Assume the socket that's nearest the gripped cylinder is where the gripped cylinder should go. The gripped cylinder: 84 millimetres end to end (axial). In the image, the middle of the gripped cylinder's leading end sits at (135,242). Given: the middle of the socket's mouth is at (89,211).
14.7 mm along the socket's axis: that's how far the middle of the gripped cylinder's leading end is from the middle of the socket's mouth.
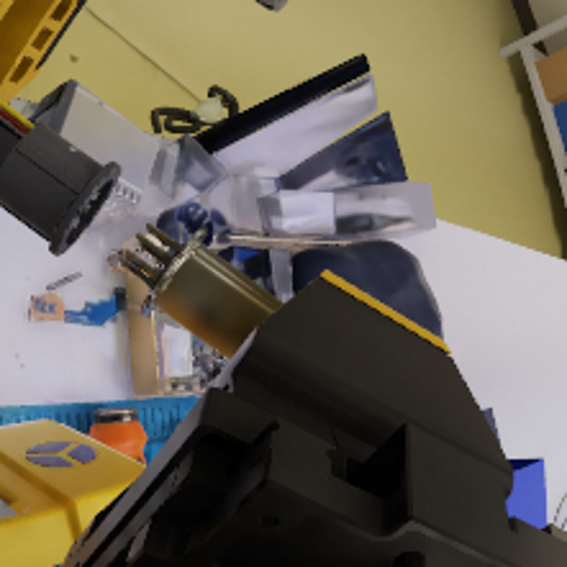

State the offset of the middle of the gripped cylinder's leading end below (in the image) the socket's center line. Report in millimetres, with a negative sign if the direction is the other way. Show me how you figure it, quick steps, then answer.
Leading end at (135,242), socket at (89,211)
Gap along the axis ≈ 14.7 mm
Pushed straight in, it lands at (91,210)
Its miss has a component of 1.9 px toward the top of the picture
Scale that way ≈ 3.7 px/mm
Offset = 1.9 / 3.7 = 0.5 mm
Answer: -0.5
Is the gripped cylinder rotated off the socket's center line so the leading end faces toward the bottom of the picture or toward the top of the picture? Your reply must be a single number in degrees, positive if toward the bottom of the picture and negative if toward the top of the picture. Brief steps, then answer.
Leading end at (135,242)
30 mm back along its center line: (225,308)
If it were straight, that would be at (225,307)
The difference has a component of 1.4 px toward the bottom of the picture
At about 3.74 px/mm, that's 1.4 / 3.74 = 0.4 mm
Its rear end leans asin(0.4 / 30) = 1° that way, so its leading end points toward the top of the picture
Answer: -1
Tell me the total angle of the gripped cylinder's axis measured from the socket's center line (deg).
6 degrees
